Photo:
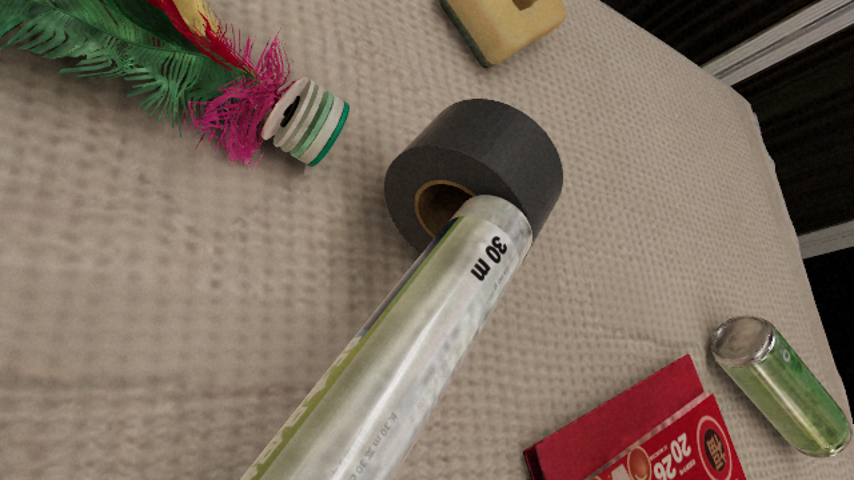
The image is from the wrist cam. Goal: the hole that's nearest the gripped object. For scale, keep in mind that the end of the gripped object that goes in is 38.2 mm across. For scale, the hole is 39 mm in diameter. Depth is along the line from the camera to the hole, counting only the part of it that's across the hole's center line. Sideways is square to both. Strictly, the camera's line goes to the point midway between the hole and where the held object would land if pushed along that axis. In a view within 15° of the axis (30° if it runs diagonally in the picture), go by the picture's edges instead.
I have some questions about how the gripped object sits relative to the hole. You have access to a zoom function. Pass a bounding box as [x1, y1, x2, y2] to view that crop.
[220, 40, 660, 480]
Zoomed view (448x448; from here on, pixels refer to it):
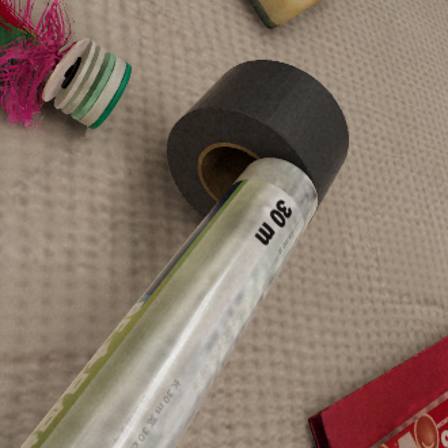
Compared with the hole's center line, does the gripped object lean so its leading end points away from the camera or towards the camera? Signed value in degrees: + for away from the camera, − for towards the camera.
0
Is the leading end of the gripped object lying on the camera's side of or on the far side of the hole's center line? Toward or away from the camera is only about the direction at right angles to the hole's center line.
camera's side
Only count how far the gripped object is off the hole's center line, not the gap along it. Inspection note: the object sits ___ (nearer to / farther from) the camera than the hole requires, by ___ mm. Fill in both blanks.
Nearer to, 14 mm
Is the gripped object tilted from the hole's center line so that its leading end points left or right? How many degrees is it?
right, 1 degree
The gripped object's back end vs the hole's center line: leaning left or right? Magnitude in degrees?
left, 1 degree
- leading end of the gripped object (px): (280, 189)
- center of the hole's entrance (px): (236, 180)
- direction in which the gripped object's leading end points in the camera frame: [0.49, -0.60, 0.64]
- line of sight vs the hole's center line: 47 degrees
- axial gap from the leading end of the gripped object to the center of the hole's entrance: 2 mm
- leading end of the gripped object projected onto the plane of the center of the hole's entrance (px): (281, 187)
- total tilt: 1 degree
